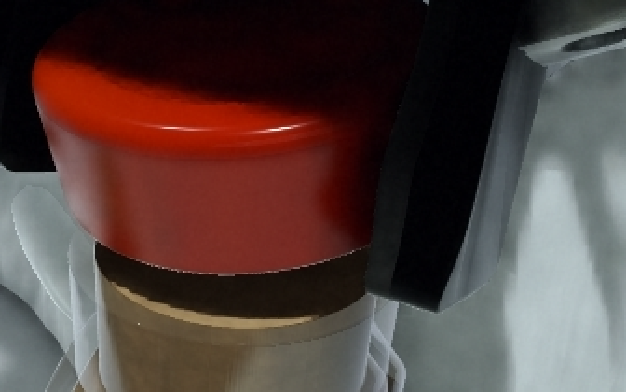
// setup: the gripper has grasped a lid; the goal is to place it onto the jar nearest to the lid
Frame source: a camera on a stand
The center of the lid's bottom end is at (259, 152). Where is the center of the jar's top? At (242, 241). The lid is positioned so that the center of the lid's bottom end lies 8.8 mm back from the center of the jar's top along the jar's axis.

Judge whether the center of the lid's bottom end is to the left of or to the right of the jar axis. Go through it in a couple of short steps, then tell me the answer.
Leading end at (259, 152), jar at (242, 241)
Gap along the axis ≈ 8.8 mm
Pushed straight on, it lands at (255, 217)
Its miss has a component of 11.4 px to the right
Scale that way ≈ 8.4 px/mm
Offset = 11.4 / 8.4 = 1.4 mm
Answer: Right

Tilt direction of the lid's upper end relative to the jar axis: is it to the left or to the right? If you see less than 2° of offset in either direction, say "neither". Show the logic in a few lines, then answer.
Leading end at (259, 152)
10 mm back along its center line: (249, 75)
If it were straight, that would be at (265, 71)
The difference has a component of 15.2 px to the left
At about 9.09 px/mm, that's 15.2 / 9.09 = 1.7 mm
Its upper end leans asin(1.7 / 10) = 10° that way, so its leading end points to the right
Answer: Left

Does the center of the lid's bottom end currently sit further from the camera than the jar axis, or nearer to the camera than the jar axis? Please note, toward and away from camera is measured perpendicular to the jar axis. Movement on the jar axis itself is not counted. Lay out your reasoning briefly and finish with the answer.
Leading end at (259, 152), jar at (242, 241)
Gap along the axis ≈ 8.8 mm
Pushed straight on, it lands at (255, 217)
Its miss has a component of 24.7 px further from the camera
Scale that way ≈ 4.2 px/mm
Offset = 24.7 / 4.2 = 5.9 mm
Answer: Further

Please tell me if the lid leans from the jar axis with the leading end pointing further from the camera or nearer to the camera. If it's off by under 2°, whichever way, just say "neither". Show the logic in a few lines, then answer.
If it were straight, the lid would be seen about 66° from end-on
It's seen about 58° from end-on
Its upper end leans 66 - 58 = 8° nearer to the camera, so its leading end points further from the camera
Answer: Further

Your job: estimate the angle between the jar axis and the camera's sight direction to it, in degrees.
59°

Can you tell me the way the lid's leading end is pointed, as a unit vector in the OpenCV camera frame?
[0.03, 0.80, 0.60]

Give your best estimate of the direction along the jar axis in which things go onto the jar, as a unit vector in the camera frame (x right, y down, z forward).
[-0.12, 0.88, 0.47]
